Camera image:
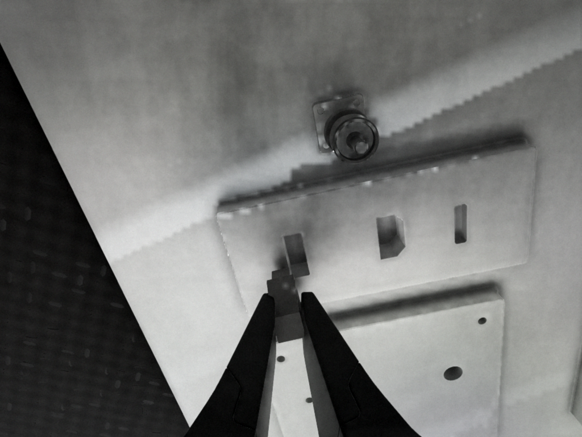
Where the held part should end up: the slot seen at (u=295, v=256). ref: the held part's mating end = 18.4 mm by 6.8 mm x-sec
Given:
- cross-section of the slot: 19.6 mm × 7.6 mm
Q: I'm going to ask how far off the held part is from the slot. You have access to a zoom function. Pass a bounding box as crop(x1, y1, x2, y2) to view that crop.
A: crop(210, 200, 380, 370)
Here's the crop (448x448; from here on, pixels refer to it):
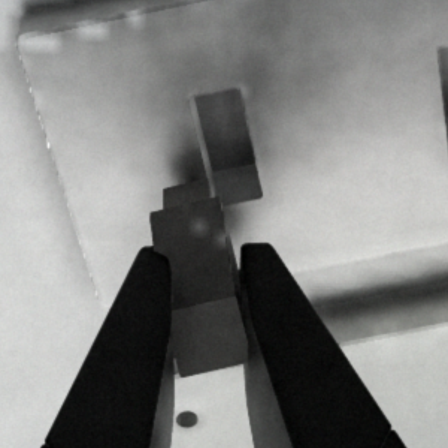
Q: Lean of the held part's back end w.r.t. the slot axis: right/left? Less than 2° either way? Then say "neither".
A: neither
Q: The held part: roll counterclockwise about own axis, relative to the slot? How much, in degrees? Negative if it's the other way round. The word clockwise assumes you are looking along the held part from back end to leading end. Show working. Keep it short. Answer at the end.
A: Across its leading end, its midline runs from [178, 243] to [222, 232]
Matched to the slot, that would run from [177, 242] to [222, 233]
So it's rolled about 1° counterclockwise
So: 1
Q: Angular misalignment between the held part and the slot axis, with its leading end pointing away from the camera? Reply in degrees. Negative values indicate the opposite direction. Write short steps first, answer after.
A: Leading end at [200, 237]
20 mm back along its center line: [205, 312]
If it were straight, that would be at [205, 329]
The difference has a component of 16.2 px toward the camera
At about 6.08 px/mm, that's 16.2 / 6.08 = 2.7 mm
Its back end leans asin(2.7 / 20) = 8° that way, so its leading end points away from the camera
So: 8
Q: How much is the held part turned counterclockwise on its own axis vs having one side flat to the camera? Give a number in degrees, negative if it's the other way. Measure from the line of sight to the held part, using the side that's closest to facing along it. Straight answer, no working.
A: 9
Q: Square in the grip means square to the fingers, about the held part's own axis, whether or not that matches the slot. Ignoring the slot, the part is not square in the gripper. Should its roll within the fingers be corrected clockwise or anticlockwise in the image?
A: Clockwise
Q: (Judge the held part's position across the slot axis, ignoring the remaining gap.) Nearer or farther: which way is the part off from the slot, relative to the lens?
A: Farther
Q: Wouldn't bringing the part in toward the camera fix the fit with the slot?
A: Yes
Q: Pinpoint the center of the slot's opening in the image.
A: [226, 148]
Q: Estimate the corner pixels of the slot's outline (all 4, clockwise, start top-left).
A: [187, 96], [239, 85], [263, 197], [214, 207]
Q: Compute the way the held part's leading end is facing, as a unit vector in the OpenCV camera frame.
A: [-0.05, -0.30, 0.95]
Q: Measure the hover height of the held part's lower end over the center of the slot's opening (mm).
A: 4.2 mm
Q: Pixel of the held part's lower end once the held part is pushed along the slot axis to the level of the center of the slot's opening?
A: [199, 221]
